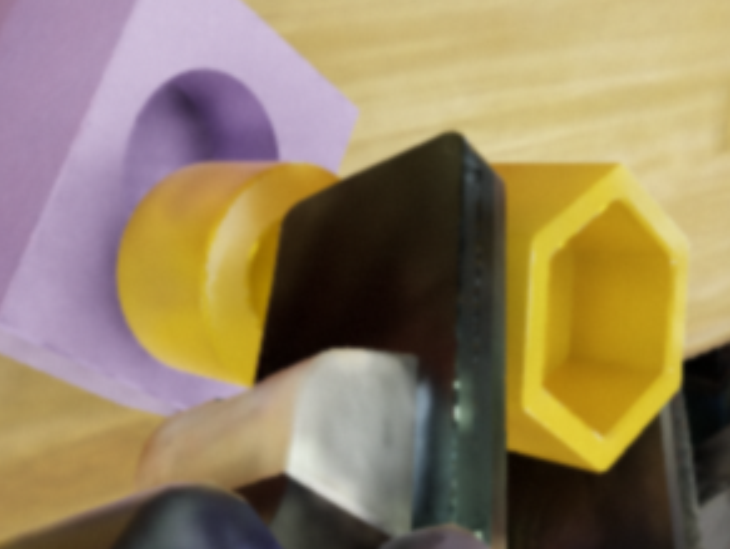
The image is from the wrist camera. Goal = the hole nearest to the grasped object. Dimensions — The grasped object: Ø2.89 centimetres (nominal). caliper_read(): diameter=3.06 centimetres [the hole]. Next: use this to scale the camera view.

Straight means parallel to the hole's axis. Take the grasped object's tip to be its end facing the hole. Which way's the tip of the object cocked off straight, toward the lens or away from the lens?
Away
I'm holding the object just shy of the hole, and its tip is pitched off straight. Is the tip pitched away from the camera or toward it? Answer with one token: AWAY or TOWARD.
AWAY
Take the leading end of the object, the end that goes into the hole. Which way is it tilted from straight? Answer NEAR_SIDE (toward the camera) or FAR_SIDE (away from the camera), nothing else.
FAR_SIDE
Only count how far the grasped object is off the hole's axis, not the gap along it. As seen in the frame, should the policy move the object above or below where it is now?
Above
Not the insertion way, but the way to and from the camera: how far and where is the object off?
4 mm too close to the camera
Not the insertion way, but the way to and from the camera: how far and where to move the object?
4 mm farther from the camera
